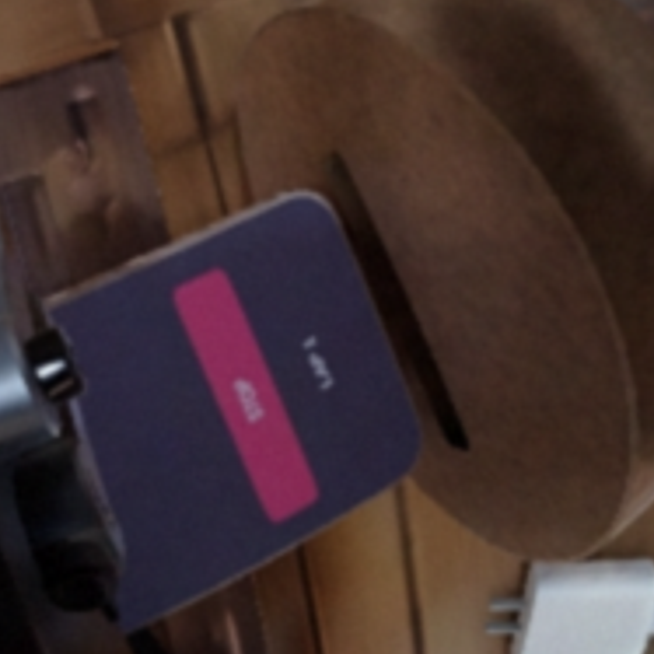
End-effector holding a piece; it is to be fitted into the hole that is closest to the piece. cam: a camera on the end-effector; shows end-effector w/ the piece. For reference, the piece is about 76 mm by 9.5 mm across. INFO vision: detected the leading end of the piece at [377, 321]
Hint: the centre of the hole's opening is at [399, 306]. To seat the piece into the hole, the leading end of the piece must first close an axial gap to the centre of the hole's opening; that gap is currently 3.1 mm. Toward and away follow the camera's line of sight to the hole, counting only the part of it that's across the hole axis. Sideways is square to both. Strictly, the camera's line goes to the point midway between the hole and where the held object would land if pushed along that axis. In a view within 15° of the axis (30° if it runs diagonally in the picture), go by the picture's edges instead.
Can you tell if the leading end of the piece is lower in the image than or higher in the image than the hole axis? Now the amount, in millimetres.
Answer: 0.1 mm lower
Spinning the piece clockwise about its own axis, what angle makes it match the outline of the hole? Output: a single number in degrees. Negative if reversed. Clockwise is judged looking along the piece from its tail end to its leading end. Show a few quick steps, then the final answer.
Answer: Across its leading end, its midline runs from [325, 199] to [421, 436]
Matched to the hole, that would run from [326, 198] to [421, 436]
So it's rolled about 0°
So: 0
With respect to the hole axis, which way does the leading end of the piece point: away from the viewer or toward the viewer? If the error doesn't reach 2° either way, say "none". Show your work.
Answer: If it were straight, the piece would be seen about 68° from end-on
It's seen about 64° from end-on
Its tail end leans 68 - 64 = 4° toward the viewer, so its leading end points away from the viewer
So: away
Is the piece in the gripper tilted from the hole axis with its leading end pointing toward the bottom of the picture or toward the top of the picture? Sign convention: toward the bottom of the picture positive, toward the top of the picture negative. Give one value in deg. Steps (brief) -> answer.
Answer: Leading end at [377, 321]
50 mm back along its center line: [194, 421]
If it were straight, that would be at [194, 427]
The difference has a component of 5.2 px toward the top of the picture
At about 4.44 px/mm, that's 5.2 / 4.44 = 1.2 mm
Its tail end leans asin(1.2 / 50) = 1° that way, so its leading end points toward the bottom of the picture
So: 1
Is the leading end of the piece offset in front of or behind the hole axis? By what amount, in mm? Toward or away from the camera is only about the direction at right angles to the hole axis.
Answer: 8.5 mm behind
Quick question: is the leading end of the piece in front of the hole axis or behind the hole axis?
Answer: behind
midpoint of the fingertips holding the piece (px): [58, 478]
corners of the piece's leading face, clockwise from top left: [318, 201], [333, 196], [431, 438], [412, 434]
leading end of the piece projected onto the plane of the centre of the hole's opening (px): [387, 314]
